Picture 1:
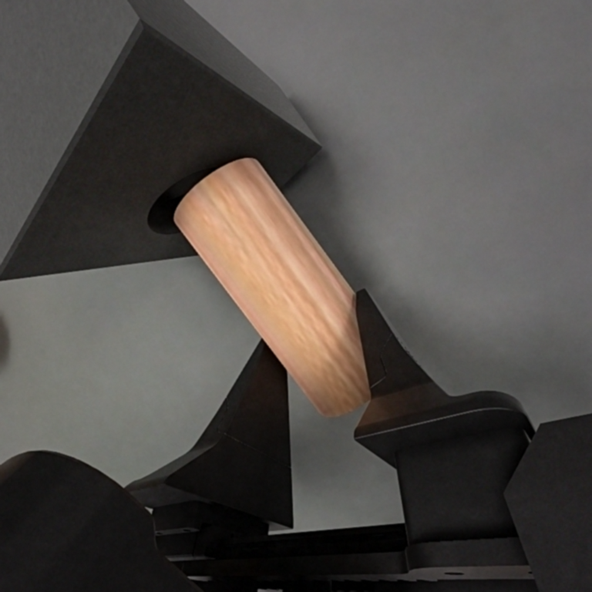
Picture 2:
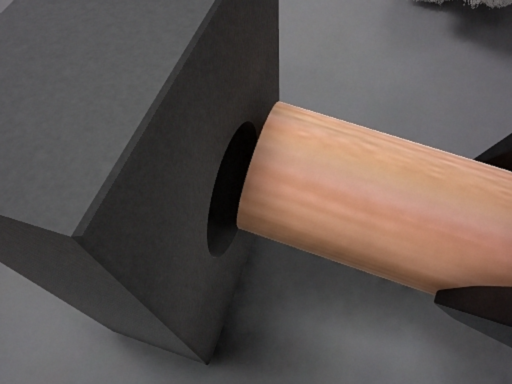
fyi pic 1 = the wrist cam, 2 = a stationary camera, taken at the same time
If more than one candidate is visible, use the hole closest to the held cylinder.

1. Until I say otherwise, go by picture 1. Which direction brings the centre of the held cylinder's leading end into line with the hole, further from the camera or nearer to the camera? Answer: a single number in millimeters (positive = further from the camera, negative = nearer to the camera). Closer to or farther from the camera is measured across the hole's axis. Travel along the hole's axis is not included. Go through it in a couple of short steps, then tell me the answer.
Picture 1: leading end at [217, 193], hole at [195, 203]
Picture 2: leading end at [259, 165], hole at [235, 190]
Let g be the gap along the axis, d the offset away from picture 1's camera, and s the offset to the right in picture 1
s ≈ 10.3 mm
In picture 1 it looks 1.3 mm out along the axis: 0.9 g + 0.44 d - 0.02 s = 1.3
In picture 2 it looks -9.9 mm across the axis (down is positive): 0.85 d - 0.53 s = -9.9
Solving: g = 4.2 mm, d = -5.2 mm
Answer: 5.2
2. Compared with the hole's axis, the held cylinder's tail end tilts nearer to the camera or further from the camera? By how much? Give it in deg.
further, 6°
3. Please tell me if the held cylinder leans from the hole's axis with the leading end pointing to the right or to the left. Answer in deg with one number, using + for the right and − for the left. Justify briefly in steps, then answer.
Leading end at [217, 193]
50 mm back along its center line: [288, 287]
If it were straight, that would be at [283, 290]
The difference has a component of 5.5 px to the right
At about 2.35 px/mm, that's 5.5 / 2.35 = 2.3 mm
Its tail end leans asin(2.3 / 50) = 3° that way, so its leading end points to the left
Answer: -3
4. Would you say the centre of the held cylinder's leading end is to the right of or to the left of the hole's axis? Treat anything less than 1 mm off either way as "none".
right
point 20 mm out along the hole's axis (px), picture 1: [220, 240]
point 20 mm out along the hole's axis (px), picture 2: [295, 205]
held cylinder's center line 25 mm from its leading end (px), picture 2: [331, 189]
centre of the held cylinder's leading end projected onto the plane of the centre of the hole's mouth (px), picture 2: [246, 162]
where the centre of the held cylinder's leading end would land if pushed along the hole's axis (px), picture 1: [212, 185]
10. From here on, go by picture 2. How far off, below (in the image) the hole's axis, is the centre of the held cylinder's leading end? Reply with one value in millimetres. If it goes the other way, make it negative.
-9.7
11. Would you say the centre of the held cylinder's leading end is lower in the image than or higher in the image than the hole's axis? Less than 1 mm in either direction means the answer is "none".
higher
